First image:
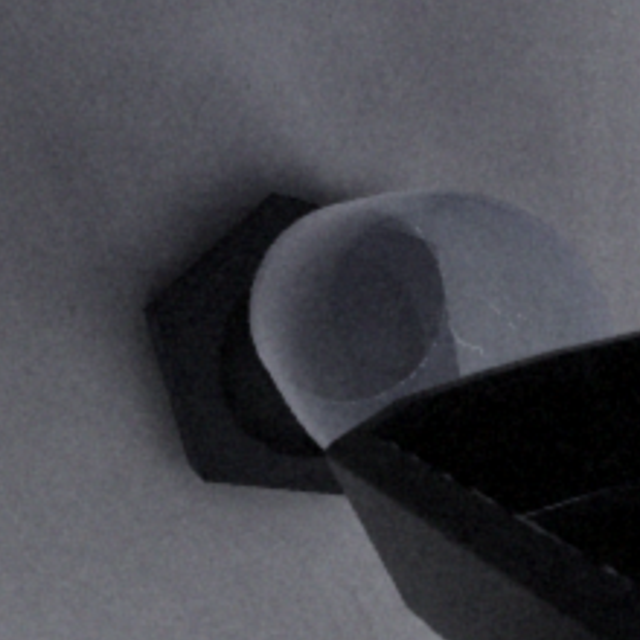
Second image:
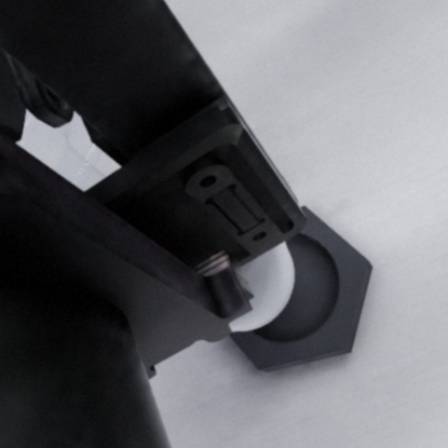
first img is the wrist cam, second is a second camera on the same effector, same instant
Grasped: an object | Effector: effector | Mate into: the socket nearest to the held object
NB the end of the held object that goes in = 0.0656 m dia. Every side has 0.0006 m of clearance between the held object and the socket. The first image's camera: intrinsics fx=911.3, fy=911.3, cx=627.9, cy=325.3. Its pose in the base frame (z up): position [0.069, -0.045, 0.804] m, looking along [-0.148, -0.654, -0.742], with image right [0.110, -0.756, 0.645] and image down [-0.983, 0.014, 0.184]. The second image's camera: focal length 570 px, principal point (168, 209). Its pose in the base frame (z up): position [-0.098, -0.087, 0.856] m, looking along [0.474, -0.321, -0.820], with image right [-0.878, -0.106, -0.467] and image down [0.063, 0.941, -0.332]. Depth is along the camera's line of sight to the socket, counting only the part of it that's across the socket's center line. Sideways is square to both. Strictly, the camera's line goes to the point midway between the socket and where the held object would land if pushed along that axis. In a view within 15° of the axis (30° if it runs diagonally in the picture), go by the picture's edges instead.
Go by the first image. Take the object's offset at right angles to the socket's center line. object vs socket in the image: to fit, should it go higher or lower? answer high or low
low
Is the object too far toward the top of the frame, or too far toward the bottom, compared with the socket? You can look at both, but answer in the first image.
Too far toward the top
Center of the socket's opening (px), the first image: (328, 355)
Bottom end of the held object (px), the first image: (355, 306)
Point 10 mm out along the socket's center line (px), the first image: (341, 362)
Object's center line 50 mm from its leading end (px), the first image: (436, 339)
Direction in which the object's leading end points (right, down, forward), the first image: [-0.64, -0.19, 0.74]
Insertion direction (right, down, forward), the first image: [-0.65, -0.18, 0.74]
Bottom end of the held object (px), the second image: (242, 277)
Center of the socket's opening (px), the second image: (282, 284)
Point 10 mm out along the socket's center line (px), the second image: (276, 281)
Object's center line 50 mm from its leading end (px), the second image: (208, 255)
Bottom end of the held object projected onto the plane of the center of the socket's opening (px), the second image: (252, 284)
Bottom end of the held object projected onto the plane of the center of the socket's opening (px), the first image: (333, 297)
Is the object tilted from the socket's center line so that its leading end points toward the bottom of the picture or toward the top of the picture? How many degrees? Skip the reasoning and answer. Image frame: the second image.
0°
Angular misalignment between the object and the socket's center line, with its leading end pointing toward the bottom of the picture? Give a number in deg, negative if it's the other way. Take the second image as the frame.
0
